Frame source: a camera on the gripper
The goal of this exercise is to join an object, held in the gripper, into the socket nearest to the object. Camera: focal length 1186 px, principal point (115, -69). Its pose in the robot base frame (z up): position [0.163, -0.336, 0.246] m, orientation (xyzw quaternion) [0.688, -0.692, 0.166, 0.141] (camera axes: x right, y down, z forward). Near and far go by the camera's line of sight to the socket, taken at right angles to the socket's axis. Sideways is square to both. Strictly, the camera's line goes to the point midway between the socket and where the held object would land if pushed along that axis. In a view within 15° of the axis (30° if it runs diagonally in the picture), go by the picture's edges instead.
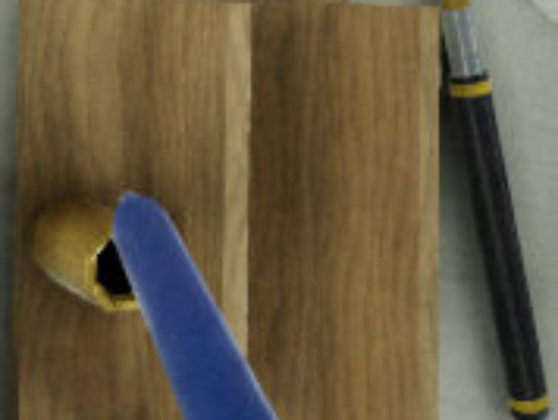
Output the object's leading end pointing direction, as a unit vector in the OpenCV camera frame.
[-0.16, -0.14, 0.98]
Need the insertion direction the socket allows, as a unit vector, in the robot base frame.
[0.00, 0.00, -1.00]
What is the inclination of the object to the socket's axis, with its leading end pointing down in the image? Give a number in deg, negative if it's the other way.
-16
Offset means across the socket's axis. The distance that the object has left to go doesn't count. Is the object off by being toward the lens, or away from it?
Toward the lens, 8 mm.
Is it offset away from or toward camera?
Toward
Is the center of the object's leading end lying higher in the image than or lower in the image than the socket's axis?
Higher
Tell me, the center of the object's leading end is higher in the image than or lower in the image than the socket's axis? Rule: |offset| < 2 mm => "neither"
Higher
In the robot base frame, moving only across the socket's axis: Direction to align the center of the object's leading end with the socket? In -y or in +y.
-y
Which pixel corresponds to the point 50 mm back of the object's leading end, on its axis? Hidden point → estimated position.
(181, 314)
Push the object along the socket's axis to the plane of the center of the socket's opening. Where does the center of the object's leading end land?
(117, 192)
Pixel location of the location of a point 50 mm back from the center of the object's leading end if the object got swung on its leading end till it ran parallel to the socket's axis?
(266, 250)
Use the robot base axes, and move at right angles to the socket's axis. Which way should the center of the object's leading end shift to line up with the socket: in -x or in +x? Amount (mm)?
-x, 14 mm
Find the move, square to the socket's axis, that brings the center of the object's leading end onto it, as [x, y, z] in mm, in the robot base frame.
[-14.4, -1.3, 0.0]
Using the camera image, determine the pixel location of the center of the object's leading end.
(126, 196)
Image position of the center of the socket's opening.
(124, 266)
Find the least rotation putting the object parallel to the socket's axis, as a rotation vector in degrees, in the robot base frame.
[16, 10, 0]
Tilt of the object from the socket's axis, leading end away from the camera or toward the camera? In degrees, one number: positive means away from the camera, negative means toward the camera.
10
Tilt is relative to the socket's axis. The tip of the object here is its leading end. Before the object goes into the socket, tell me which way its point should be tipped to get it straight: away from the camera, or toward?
Toward
